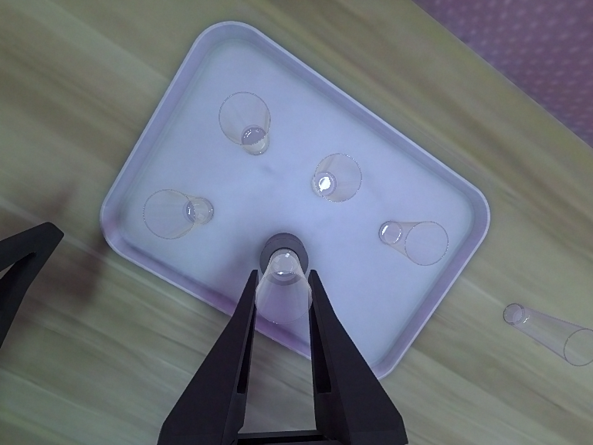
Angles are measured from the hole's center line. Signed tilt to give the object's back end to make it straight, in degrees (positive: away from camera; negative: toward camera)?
-5°

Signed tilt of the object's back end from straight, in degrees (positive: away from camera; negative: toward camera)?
+5°

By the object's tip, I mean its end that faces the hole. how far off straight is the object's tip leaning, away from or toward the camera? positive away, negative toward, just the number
-5°
